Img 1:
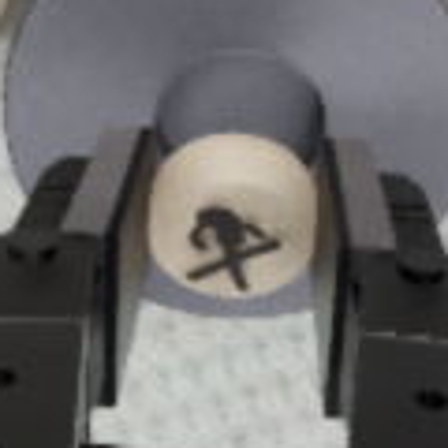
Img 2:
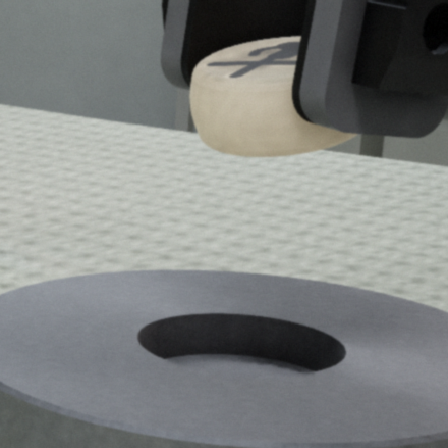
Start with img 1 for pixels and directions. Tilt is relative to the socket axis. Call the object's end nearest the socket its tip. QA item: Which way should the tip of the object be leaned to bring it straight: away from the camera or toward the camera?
The tip should be leaned 12° away from the camera.
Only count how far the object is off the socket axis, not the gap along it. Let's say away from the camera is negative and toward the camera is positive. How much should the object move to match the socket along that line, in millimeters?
-5 mm
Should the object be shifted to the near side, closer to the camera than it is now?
No
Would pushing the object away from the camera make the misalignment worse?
No
